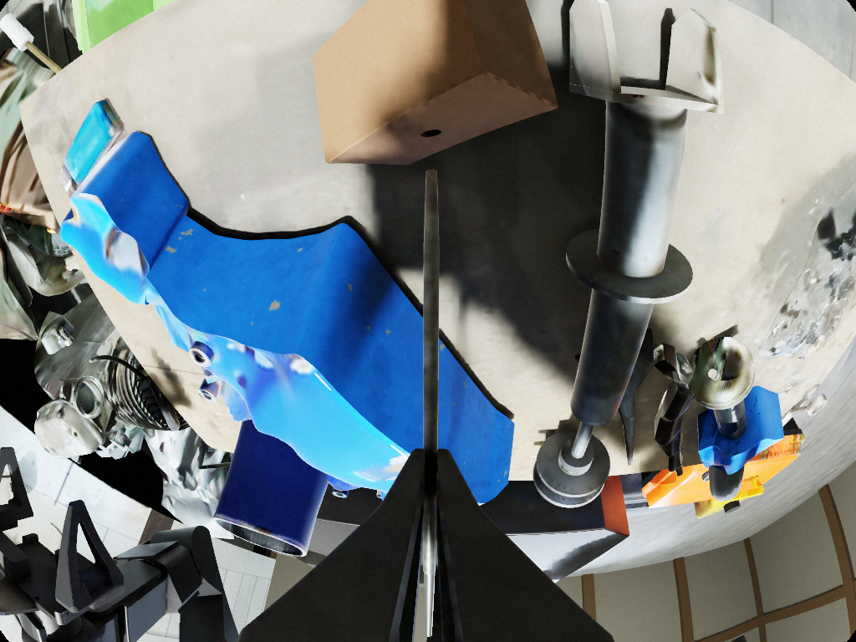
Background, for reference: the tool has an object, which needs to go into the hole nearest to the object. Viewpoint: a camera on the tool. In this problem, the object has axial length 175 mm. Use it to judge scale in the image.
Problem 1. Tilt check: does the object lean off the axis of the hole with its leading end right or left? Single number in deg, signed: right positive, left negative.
9.9
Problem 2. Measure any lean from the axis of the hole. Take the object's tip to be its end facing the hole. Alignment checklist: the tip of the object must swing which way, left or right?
left
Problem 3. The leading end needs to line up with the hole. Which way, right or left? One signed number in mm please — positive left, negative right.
-1.9
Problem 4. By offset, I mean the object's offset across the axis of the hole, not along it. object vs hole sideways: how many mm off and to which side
1.9 mm, left
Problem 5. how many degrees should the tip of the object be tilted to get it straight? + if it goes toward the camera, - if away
+4.7°
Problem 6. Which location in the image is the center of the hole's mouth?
(431, 133)
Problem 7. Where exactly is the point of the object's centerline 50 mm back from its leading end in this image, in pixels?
(431, 352)
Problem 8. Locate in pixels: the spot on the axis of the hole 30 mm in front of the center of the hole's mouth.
(450, 236)
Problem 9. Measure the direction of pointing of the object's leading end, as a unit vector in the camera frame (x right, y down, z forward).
[0.00, -0.99, -0.11]
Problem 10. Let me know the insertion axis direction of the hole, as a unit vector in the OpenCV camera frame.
[-0.17, -0.97, -0.18]
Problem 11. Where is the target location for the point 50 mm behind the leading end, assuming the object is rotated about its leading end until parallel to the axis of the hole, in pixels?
(461, 346)
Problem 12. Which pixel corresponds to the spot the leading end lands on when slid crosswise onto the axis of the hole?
(438, 170)
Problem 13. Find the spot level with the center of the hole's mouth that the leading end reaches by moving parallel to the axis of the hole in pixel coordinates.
(424, 134)
